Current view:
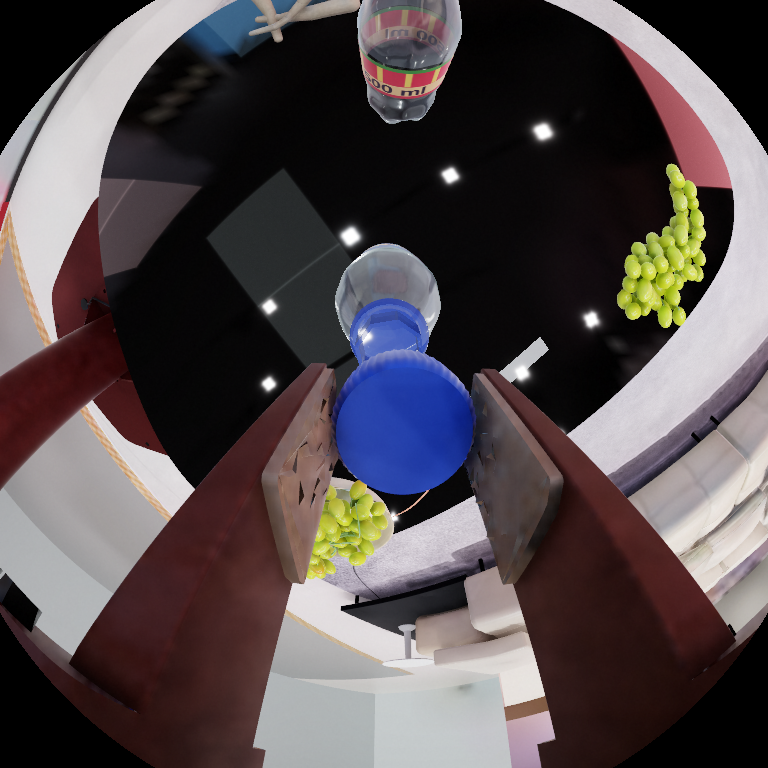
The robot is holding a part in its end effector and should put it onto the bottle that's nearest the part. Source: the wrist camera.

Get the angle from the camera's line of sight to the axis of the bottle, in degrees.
22 deg
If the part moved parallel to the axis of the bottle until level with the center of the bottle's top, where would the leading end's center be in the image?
(396, 353)
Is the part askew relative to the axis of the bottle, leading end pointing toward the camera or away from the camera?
Away
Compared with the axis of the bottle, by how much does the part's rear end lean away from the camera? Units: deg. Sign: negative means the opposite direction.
-15
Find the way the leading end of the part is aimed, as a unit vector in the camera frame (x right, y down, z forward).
[0.01, -0.22, 0.98]
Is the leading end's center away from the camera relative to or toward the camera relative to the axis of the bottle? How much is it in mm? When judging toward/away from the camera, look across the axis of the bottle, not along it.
Away, 0.2 mm
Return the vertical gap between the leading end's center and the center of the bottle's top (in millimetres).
37.2 mm
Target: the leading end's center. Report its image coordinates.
(401, 411)
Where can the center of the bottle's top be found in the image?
(389, 353)
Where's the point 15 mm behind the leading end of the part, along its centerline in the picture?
(404, 434)
